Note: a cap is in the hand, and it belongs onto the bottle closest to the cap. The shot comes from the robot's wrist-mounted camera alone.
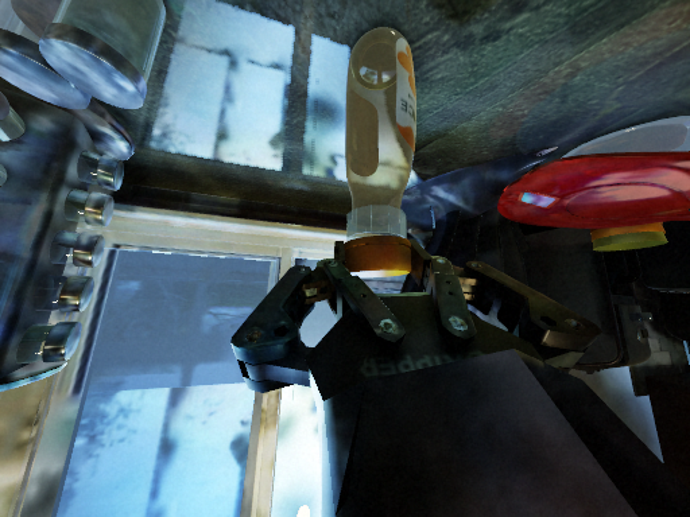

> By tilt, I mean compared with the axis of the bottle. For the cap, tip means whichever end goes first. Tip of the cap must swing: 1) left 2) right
2
